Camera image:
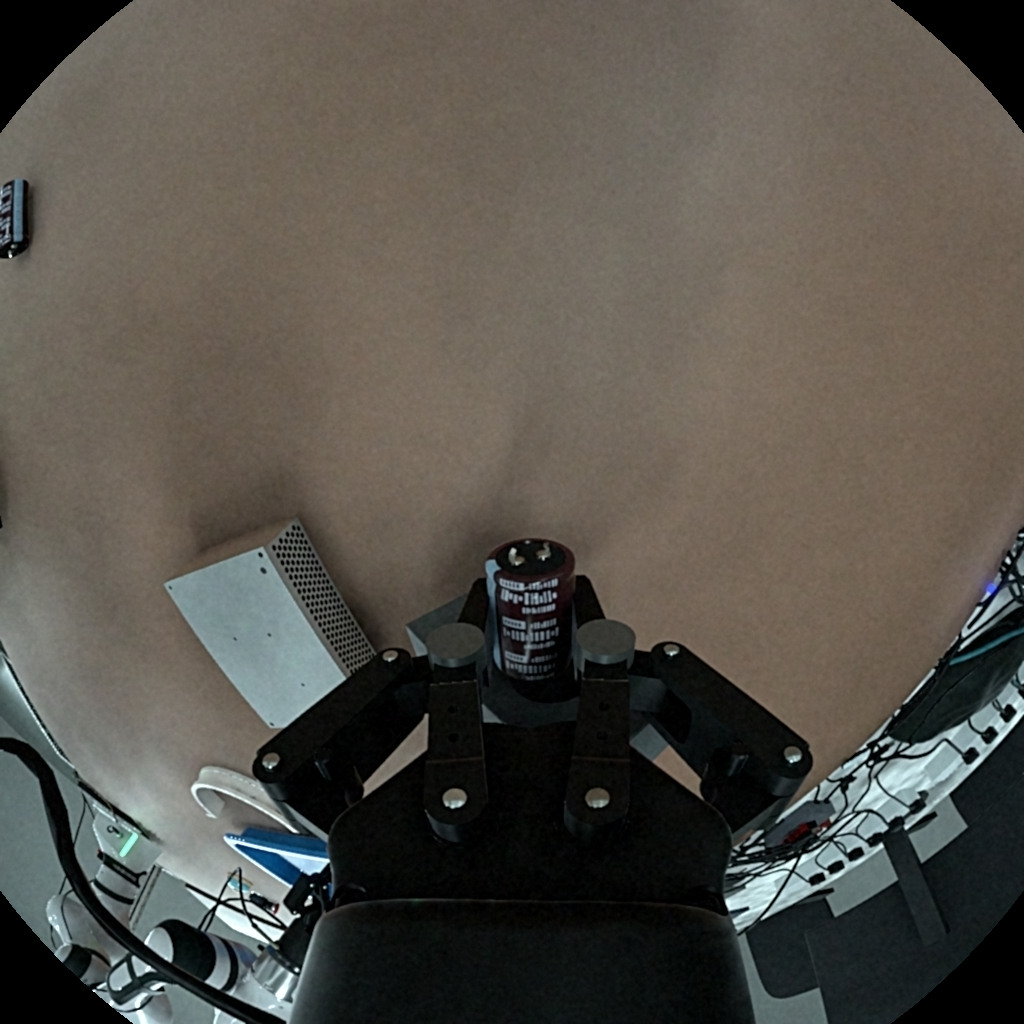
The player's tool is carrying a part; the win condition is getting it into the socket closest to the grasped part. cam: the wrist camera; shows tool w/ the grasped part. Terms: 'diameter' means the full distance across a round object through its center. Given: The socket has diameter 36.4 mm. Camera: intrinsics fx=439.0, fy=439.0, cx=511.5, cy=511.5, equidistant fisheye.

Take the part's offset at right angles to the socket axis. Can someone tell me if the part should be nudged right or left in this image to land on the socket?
It should be nudged right.
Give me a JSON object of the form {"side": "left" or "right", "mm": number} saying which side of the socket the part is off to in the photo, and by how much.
{"side": "left", "mm": 7.2}
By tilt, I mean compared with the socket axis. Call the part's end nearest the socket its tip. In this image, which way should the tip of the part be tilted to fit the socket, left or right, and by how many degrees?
Right, 6.5 degrees
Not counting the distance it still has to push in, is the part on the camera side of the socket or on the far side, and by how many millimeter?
On the far side, 5.3 mm.
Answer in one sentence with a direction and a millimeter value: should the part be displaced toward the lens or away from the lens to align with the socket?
It should be displaced 5.3 mm toward the lens.
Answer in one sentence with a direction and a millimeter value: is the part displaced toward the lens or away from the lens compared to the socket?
It is displaced 5.3 mm away from the lens.
